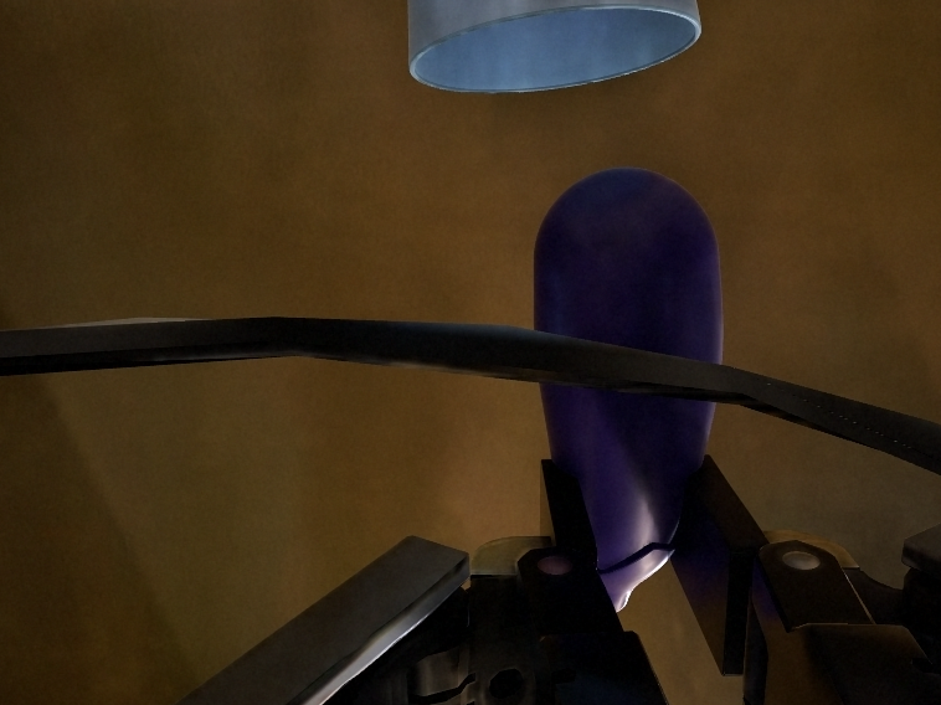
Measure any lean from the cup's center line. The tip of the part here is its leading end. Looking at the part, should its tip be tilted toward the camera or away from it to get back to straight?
away
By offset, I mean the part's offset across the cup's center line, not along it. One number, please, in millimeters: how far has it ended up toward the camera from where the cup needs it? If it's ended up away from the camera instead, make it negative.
+7.7 mm
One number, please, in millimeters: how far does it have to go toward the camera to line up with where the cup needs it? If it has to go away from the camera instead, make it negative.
-7.7 mm
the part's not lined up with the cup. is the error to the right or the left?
to the right
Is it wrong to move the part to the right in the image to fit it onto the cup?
Yes
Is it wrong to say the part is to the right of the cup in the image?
No
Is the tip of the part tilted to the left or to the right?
The tip is tilted to the right.
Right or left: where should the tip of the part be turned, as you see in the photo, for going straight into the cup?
left
